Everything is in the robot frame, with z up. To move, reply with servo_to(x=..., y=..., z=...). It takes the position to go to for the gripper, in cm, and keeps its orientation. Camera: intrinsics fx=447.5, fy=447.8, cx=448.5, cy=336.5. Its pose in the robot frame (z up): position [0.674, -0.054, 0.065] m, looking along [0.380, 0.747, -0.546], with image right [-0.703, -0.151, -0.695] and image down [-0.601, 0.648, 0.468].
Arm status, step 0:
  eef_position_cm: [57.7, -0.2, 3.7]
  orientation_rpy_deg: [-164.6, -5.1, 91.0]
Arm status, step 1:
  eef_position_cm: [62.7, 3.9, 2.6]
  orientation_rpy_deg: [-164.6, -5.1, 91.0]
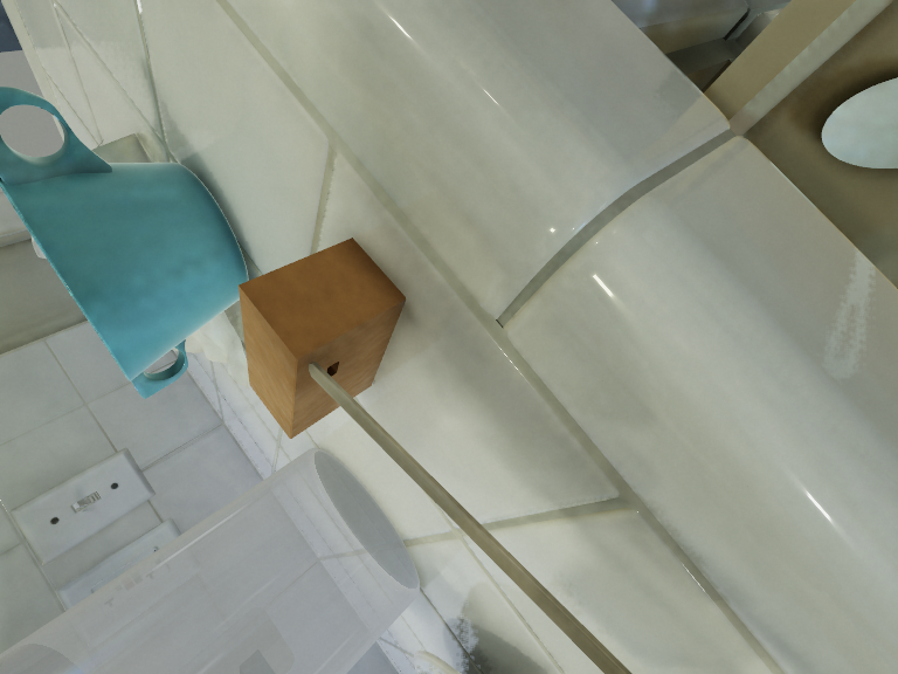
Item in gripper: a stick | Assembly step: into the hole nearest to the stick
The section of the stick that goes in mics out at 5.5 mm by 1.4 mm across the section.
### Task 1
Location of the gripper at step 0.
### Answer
[57.7, -0.2, 3.7]

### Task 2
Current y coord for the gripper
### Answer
3.9 cm

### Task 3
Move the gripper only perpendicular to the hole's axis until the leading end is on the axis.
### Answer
servo_to(x=63.0, y=5.2, z=1.8)
